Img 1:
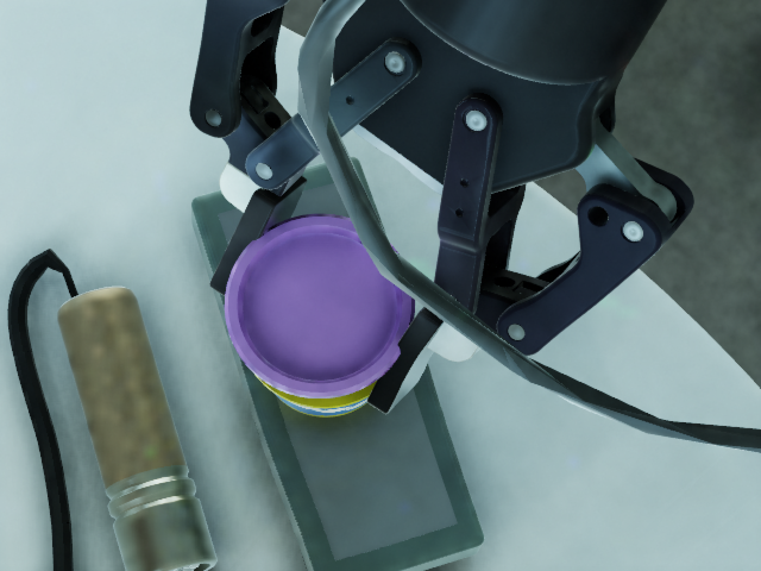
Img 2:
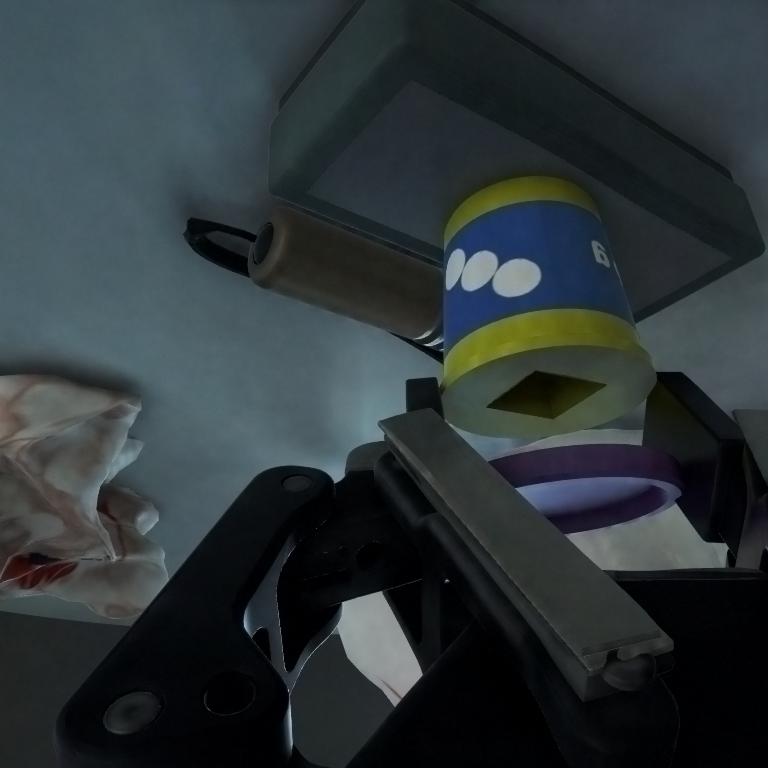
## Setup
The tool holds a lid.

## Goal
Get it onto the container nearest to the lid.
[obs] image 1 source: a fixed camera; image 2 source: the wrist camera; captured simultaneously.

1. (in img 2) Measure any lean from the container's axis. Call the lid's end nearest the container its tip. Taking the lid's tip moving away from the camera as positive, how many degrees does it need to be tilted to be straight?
2°
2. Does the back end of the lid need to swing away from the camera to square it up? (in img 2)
No
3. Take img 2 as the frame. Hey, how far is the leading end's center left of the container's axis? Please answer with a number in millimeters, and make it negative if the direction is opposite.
1.1
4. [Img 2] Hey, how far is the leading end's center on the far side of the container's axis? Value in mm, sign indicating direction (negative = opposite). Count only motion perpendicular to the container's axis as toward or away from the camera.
0.6
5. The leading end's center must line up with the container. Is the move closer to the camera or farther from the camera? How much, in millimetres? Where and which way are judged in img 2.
Closer, 0.6 mm
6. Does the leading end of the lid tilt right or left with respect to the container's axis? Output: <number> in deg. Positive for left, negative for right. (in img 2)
1
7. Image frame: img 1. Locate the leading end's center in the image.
(320, 307)
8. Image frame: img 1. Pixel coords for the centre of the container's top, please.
(324, 324)
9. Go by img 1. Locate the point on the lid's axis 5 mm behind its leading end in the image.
(320, 304)
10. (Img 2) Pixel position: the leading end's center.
(552, 484)
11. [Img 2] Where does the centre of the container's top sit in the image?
(545, 397)
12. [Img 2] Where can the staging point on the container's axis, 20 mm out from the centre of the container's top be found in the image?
(557, 482)
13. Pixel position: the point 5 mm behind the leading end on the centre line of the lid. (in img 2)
(556, 507)
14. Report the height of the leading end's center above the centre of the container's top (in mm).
20.1 mm
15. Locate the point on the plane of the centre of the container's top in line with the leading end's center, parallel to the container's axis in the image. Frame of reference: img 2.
(540, 399)
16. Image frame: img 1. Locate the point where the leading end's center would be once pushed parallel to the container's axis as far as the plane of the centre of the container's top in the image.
(320, 324)
